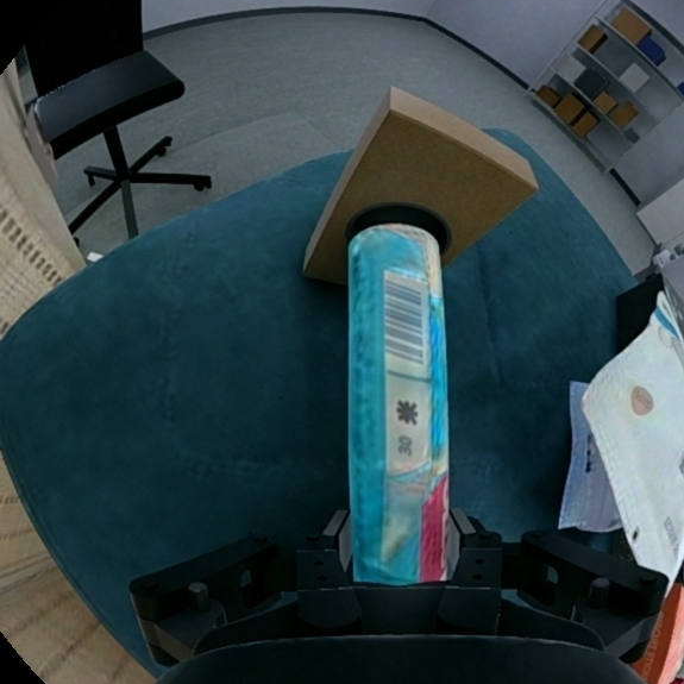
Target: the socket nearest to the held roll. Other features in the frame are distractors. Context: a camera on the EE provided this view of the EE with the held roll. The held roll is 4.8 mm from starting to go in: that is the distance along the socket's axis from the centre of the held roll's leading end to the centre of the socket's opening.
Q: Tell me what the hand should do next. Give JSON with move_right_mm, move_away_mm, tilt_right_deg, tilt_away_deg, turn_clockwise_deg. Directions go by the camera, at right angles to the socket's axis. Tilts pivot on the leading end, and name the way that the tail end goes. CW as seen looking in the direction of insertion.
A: {"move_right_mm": 2.3, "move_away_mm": 0.3, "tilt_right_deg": -2, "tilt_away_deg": -8, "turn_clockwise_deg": 0}
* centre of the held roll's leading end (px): (394, 245)
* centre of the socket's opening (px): (398, 239)
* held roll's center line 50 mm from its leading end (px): (396, 340)
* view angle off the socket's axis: 51°
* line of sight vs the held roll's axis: 60°
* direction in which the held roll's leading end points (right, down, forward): [-0.01, -0.98, 0.19]
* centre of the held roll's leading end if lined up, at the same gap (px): (398, 246)
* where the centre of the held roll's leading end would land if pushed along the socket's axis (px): (394, 238)
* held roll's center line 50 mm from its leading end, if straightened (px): (392, 335)
